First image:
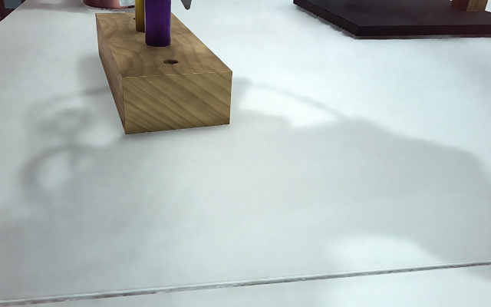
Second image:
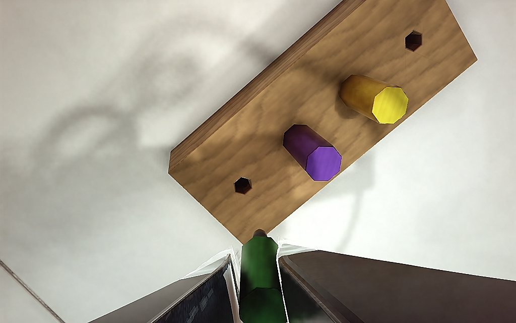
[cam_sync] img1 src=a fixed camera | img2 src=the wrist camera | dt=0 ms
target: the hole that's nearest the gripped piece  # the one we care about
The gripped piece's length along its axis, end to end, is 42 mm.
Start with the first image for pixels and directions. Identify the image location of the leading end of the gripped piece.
(187, 9)

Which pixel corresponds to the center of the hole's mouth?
(170, 61)

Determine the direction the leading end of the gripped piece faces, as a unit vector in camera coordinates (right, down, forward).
[0.08, 0.82, 0.56]

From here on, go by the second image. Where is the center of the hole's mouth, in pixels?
(243, 185)

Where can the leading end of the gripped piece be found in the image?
(259, 231)

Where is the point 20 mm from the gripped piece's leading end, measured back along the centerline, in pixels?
(261, 261)

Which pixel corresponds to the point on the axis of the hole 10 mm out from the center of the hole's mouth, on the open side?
(246, 197)

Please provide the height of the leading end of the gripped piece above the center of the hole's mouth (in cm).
2.2

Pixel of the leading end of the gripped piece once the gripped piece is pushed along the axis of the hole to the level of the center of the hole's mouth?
(249, 202)

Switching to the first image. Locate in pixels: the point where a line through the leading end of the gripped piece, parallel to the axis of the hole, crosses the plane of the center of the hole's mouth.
(187, 62)

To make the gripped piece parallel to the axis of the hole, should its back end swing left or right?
right

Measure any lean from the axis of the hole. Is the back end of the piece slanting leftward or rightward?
It slants leftward.

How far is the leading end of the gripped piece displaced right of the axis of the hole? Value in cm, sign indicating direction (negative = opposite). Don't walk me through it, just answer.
+0.7

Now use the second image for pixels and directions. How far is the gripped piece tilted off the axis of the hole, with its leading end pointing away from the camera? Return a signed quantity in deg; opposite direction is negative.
+8

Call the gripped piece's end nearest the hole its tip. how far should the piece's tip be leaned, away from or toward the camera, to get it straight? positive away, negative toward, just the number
-8°
